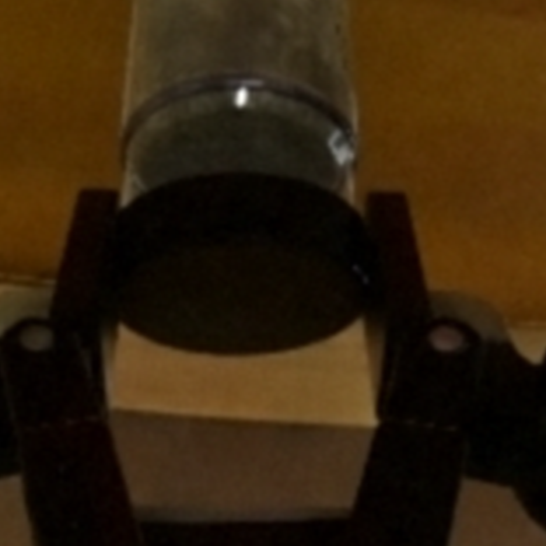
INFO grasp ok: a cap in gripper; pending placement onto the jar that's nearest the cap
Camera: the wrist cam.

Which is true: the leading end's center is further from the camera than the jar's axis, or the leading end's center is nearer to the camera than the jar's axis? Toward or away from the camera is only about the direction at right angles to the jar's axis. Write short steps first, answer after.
Leading end at [237, 240], jar at [238, 211]
Gap along the axis ≈ 4.4 mm
Pushed straight on, it lands at [238, 219]
Its miss has a component of 7.6 px further from the camera
Scale that way ≈ 3.22 px/mm
Offset = 7.6 / 3.22 = 2.4 mm
So: further

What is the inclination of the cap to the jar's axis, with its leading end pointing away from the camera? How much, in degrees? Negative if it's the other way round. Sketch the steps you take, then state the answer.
If it were straight, the cap would be seen about 57° from end-on
It's seen about 61° from end-on
Its back end leans 61 - 57 = 4° further from the camera, so its leading end points nearer to the camera
So: -4

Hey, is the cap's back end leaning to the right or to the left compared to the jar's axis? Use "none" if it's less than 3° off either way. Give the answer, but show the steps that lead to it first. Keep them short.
Leading end at [237, 240]
10 mm back along its center line: [238, 292]
If it were straight, that would be at [237, 290]
The difference has a component of 1.5 px to the right
At about 5.96 px/mm, that's 1.5 / 5.96 = 0.3 mm
Its back end leans asin(0.3 / 10) = 2° that way, so its leading end points to the left
So: none

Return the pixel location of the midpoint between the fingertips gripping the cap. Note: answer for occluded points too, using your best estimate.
[239, 227]

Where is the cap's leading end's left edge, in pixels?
[109, 240]

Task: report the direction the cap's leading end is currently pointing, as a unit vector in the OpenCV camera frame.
[-0.02, -0.79, 0.61]

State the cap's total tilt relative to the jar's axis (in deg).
4°
